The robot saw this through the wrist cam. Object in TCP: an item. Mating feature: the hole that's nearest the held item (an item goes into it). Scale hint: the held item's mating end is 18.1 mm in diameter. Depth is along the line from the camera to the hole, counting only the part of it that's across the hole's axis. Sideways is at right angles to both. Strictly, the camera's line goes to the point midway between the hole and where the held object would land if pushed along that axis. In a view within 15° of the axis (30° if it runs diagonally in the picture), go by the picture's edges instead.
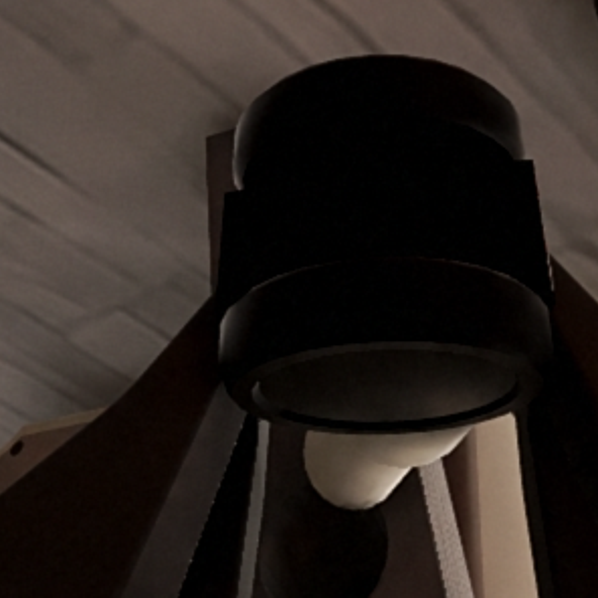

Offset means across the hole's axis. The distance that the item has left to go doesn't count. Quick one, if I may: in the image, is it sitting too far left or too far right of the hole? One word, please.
right

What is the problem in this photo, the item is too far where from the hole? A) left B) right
B

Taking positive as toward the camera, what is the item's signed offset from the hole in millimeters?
-7.4 mm

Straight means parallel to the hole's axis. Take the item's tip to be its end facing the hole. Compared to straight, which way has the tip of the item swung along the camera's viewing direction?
Away from the camera

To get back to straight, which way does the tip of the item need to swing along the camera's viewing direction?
Toward the camera

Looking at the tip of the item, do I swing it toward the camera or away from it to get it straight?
Toward

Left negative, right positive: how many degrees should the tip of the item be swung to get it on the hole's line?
12°
